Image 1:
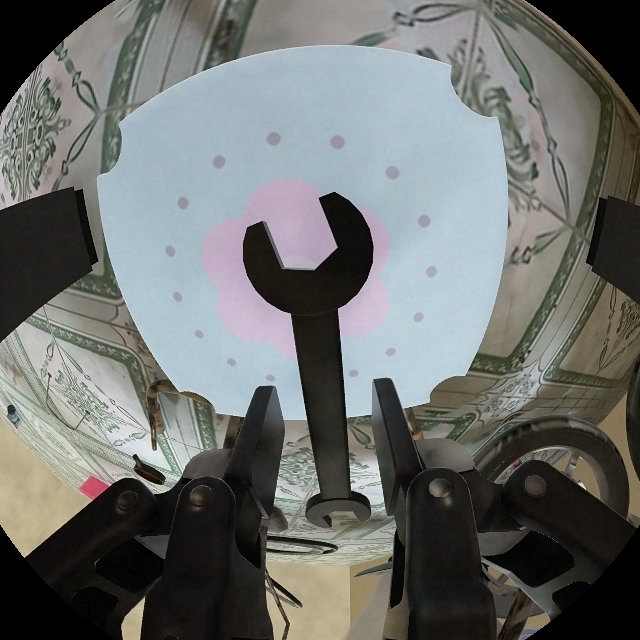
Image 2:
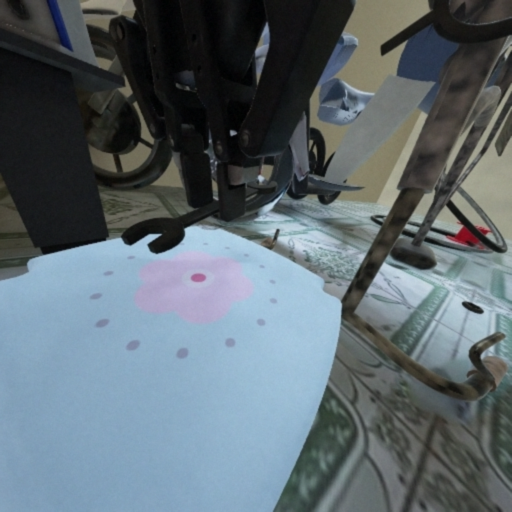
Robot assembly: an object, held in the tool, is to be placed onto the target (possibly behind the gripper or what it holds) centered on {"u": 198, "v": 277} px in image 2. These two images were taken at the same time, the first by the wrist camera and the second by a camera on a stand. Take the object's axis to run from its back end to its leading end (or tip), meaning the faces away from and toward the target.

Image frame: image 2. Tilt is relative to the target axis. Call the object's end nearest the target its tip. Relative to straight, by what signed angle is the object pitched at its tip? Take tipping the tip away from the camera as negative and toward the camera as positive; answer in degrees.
-9.5°
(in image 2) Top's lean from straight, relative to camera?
9.5° toward the camera.
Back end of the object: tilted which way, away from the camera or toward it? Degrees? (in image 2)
Toward the camera, 9.5°
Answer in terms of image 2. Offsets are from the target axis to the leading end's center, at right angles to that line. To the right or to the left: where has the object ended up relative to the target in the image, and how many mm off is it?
To the right, 14 mm
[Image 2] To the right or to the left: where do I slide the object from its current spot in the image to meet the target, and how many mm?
To the left, 14 mm
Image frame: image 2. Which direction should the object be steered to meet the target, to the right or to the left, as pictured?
It should be steered to the left.
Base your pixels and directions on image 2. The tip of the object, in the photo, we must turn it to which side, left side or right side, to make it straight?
left
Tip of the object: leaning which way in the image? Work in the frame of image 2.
Right
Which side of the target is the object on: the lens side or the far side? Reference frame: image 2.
the far side
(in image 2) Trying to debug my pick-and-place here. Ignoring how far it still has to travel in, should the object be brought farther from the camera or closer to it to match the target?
Closer
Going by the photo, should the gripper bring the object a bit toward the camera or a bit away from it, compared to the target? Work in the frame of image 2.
A bit toward the camera, 29 mm.
